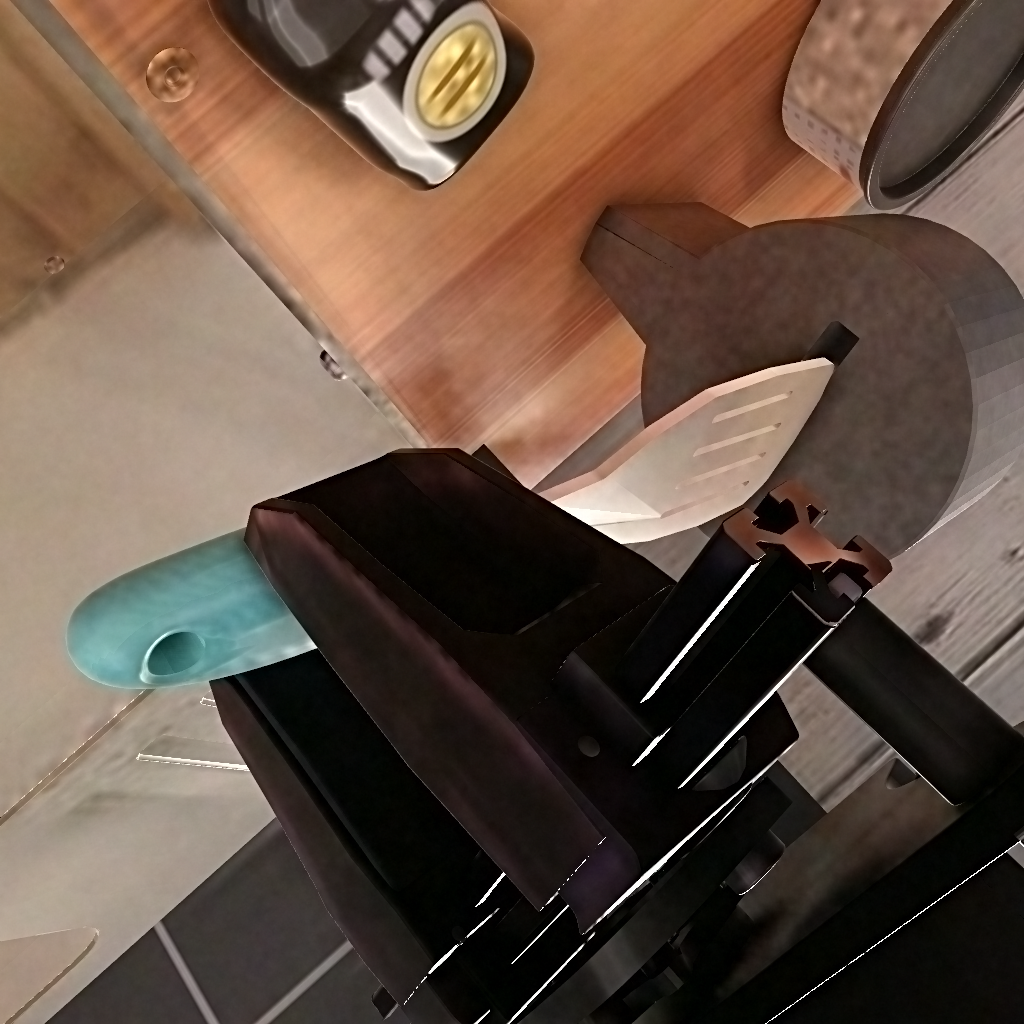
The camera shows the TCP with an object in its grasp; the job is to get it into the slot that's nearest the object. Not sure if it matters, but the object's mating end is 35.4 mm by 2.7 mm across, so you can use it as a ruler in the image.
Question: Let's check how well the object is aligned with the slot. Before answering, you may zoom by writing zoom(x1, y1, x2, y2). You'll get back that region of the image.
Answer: zoom(510, 150, 990, 630)
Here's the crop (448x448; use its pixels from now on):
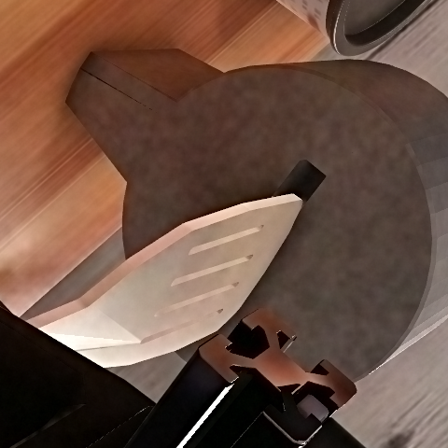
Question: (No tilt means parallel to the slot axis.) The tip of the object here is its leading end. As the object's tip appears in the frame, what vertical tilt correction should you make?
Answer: Tip tilted up
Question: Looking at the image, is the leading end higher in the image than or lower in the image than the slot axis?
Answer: lower
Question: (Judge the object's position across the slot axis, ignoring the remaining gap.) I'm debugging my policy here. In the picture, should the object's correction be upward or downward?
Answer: Upward
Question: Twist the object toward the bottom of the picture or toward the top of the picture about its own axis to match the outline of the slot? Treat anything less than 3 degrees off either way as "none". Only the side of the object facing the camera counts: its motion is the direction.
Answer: down
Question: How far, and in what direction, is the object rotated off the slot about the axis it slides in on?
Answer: 6 degrees counterclockwise
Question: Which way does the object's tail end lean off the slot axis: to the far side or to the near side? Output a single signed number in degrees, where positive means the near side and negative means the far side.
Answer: -1
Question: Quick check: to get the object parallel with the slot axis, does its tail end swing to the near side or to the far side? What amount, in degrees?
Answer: 1 degree to the near side
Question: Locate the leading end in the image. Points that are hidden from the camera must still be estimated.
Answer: (266, 260)
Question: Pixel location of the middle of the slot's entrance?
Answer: (258, 239)
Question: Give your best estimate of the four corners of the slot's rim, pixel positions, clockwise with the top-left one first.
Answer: (301, 155), (326, 176), (219, 314), (198, 295)
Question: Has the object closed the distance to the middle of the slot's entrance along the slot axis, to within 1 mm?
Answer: yes
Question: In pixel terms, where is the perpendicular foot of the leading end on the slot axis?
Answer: (257, 240)
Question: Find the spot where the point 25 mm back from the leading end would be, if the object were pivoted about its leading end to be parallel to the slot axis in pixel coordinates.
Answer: (204, 285)
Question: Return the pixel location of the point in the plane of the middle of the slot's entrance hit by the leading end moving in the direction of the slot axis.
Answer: (267, 260)
